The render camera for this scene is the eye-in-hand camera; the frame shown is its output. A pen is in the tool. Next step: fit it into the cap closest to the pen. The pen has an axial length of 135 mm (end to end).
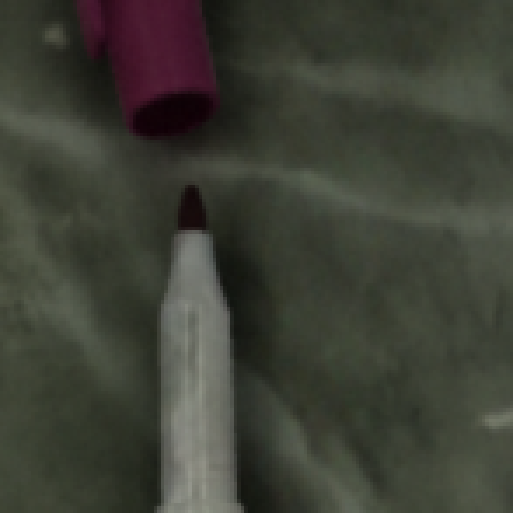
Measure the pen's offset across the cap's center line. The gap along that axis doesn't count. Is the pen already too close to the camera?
Yes
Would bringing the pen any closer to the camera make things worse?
Yes
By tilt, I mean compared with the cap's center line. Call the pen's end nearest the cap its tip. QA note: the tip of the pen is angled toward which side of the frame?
Right
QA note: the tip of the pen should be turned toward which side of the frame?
Left
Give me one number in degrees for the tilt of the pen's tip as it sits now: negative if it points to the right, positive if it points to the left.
-11°
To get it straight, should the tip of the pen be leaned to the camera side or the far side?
Lean it 3° to the camera side.
